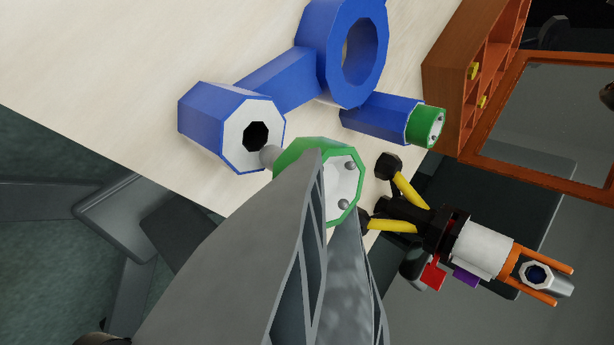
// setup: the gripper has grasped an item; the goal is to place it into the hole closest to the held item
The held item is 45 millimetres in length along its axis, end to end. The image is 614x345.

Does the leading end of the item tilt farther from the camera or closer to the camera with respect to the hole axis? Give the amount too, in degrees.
10 degrees farther
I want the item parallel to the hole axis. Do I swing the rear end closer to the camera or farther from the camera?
Farther
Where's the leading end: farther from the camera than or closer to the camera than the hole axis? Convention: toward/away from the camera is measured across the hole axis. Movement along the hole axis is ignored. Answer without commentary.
Farther
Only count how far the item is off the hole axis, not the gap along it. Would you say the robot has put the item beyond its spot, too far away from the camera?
Yes
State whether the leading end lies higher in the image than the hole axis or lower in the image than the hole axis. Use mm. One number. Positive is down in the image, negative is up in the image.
5.2
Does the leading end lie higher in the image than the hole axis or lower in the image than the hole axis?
Lower
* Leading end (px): (267, 154)
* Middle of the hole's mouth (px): (255, 136)
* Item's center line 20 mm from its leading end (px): (292, 168)
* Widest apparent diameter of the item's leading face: 22 px
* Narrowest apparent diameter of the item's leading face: 19 px
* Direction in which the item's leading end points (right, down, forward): [-0.62, -0.32, 0.71]
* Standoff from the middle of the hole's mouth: 4.8 mm
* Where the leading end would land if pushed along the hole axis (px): (261, 151)
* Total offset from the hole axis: 8.6 mm
